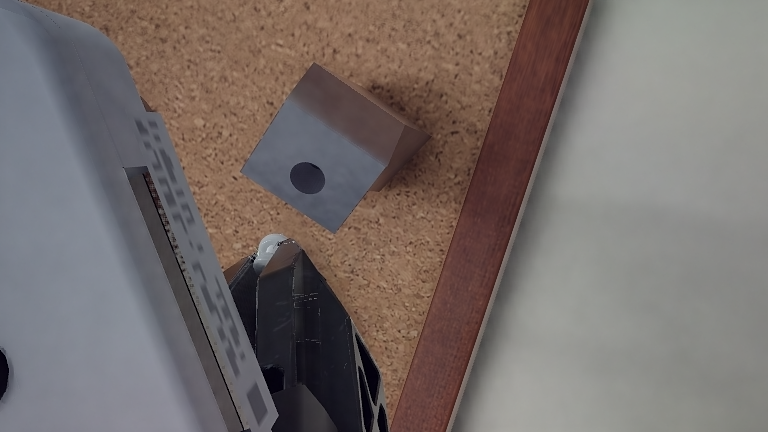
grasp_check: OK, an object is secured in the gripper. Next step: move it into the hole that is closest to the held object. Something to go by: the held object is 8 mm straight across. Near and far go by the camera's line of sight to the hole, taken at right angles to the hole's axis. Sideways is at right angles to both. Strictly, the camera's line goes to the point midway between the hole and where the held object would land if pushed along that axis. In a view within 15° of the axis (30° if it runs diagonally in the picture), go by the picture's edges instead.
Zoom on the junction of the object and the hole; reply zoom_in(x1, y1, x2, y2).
zoom_in(220, 130, 390, 300)
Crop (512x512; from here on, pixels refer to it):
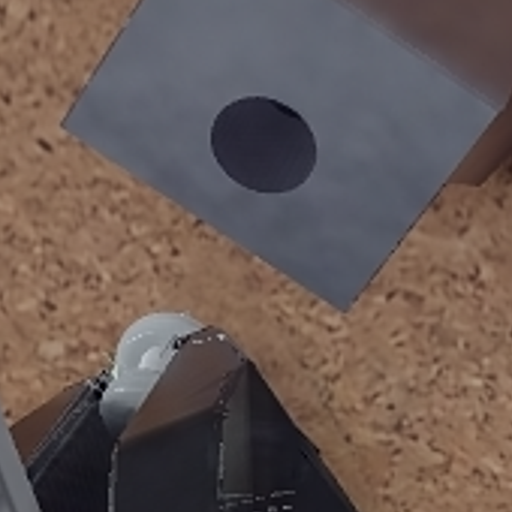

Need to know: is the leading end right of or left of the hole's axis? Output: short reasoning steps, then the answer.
Leading end at (188,310), hole at (263,145)
Gap along the axis ≈ 28.0 mm
Pushed straight in, it lands at (281,147)
Its miss has a component of 16.0 px right
Scale that way ≈ 11.04 px/mm
Offset = 16.0 / 11.04 = 1.4 mm
Answer: right

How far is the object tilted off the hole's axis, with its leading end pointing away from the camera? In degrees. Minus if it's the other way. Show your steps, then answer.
If it were straight, the object would be seen about 37° from end-on
It's seen about 21° from end-on
Its rear end leans 37 - 21 = 16° toward the camera, so its leading end points away from the camera
Answer: +16

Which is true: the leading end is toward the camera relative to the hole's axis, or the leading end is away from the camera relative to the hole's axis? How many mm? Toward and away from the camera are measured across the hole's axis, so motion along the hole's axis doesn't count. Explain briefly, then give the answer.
Leading end at (188,310), hole at (263,145)
Gap along the axis ≈ 28.0 mm
Pushed straight in, it lands at (281,147)
Its miss has a component of 7.5 px toward the camera
Scale that way ≈ 9.19 px/mm
Offset = 7.5 / 9.19 = 0.8 mm
Answer: 0.8 mm toward

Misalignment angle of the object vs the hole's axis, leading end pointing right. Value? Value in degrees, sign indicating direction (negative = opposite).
-3
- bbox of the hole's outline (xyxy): [210, 96, 316, 193]
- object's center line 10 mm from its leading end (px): (171,353)
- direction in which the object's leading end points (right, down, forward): [0.01, -0.31, 0.95]
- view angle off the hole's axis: 33°
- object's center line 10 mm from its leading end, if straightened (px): (149,378)
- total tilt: 17°
